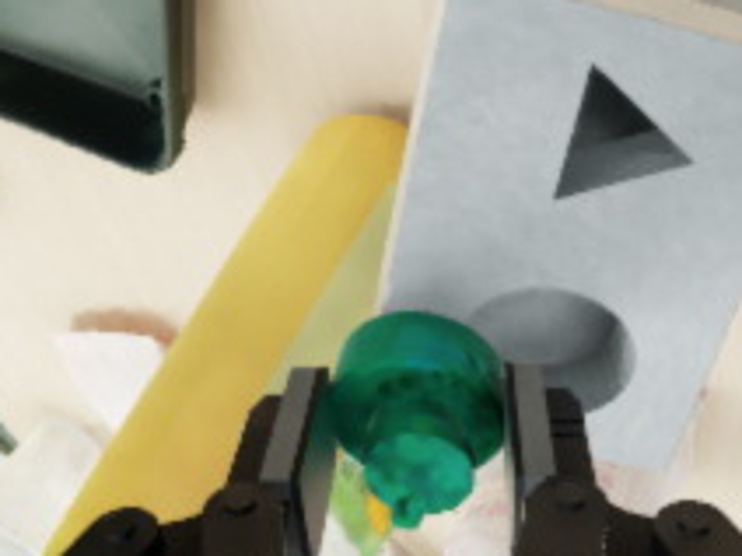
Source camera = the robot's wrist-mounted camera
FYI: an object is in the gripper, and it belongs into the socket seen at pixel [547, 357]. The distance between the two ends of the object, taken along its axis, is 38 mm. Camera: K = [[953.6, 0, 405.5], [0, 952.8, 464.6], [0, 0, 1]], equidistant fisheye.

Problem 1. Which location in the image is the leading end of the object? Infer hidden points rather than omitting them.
(421, 375)

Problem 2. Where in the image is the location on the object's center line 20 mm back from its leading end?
(419, 426)

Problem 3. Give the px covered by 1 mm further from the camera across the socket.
3.9

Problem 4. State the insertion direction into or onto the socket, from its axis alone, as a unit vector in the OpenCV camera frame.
[0.03, -0.63, 0.78]

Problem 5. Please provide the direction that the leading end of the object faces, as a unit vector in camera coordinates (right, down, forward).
[0.02, -0.57, 0.82]

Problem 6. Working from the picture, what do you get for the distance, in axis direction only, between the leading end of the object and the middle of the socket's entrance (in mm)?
9 mm

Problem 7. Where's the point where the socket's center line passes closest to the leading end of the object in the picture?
(551, 379)

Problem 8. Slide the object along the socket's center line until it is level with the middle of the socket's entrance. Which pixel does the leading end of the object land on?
(421, 352)

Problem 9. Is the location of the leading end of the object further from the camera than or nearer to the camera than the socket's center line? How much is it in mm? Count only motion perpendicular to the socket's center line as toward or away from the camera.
nearer, 3 mm

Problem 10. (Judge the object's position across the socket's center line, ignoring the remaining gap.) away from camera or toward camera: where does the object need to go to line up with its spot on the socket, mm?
away from camera, 3 mm

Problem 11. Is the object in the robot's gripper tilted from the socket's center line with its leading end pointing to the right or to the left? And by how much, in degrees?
left, 1°

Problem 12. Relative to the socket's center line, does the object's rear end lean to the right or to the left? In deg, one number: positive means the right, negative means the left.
1

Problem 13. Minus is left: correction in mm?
27 mm

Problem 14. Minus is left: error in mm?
-27 mm

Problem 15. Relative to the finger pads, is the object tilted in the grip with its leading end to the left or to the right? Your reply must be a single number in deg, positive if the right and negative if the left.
-1

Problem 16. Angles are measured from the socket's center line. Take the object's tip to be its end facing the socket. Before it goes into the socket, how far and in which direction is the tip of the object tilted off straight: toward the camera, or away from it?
4° away from the camera
